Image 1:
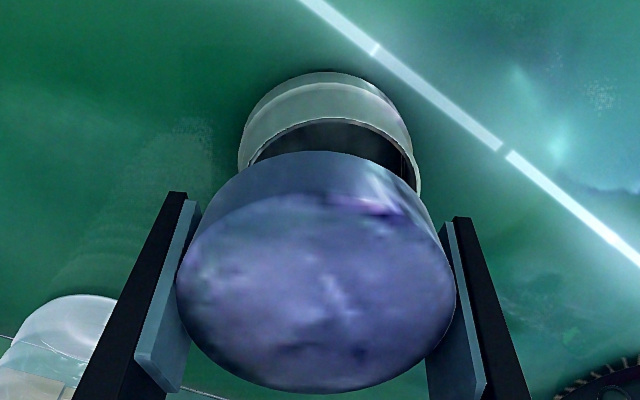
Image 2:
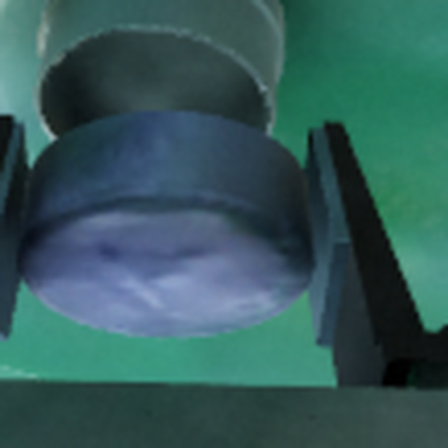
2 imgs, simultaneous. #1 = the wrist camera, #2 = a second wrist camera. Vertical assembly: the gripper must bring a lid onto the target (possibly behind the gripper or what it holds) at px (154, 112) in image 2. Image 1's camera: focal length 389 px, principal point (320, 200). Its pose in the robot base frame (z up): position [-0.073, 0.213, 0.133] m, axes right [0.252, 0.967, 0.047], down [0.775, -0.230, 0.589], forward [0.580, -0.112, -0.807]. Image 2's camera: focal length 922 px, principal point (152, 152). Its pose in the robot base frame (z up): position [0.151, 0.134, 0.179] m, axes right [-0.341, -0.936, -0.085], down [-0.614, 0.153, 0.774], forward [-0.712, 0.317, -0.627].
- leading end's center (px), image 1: (316, 257)
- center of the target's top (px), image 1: (329, 199)
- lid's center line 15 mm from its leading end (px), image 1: (315, 299)
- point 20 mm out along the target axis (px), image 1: (334, 241)
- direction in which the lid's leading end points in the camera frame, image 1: [0.01, -0.54, 0.84]
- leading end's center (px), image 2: (166, 197)
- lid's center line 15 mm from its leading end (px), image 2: (165, 256)
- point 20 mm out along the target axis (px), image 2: (146, 178)
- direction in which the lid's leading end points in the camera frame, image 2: [0.03, -0.81, 0.58]
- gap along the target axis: 25.4 mm
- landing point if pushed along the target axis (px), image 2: (174, 111)
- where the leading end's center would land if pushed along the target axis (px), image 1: (313, 200)
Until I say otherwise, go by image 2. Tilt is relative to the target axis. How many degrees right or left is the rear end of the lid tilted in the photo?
4° right.
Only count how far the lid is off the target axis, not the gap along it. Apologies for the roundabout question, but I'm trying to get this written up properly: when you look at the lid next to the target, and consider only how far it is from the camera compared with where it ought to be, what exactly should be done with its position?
Move it farther from the camera
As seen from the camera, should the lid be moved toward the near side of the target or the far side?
far
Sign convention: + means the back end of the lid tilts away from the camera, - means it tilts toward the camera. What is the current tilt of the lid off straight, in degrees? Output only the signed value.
+3
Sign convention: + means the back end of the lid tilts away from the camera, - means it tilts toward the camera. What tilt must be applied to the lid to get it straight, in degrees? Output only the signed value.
-3
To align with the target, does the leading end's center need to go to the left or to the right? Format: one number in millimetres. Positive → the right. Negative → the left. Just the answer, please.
-4.9
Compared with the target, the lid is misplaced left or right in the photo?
Right
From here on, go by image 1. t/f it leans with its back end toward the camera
true
